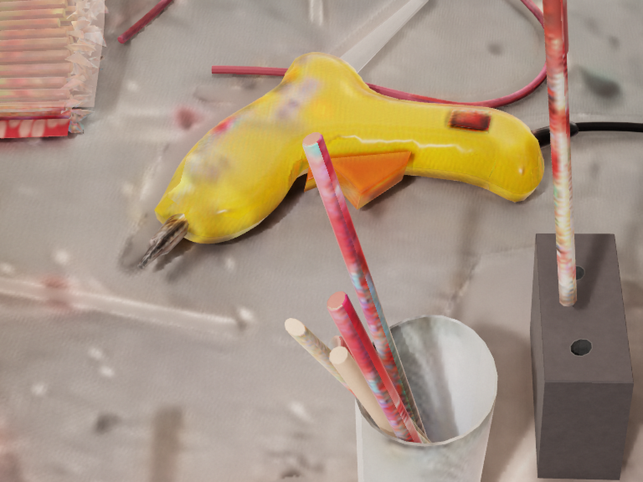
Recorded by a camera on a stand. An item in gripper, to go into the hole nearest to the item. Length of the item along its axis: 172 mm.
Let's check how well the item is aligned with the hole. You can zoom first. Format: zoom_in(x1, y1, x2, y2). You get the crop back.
zoom_in(470, 190, 640, 360)
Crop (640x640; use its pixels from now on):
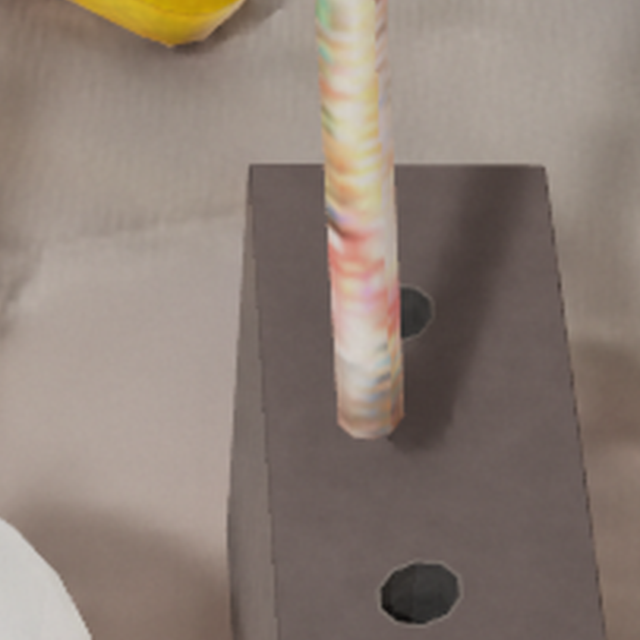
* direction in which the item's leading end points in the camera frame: [0.17, 0.68, 0.71]
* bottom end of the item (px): [371, 417]
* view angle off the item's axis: 40°
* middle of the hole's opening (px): [419, 593]
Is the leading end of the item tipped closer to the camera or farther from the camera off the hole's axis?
farther
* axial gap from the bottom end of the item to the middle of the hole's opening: 1.41 cm
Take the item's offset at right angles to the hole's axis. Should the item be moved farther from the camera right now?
No
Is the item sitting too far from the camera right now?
Yes
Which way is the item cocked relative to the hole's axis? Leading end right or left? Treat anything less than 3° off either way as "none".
right
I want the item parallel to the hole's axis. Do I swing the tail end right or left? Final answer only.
right
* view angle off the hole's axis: 43°
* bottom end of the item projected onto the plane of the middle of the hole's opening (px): [359, 552]
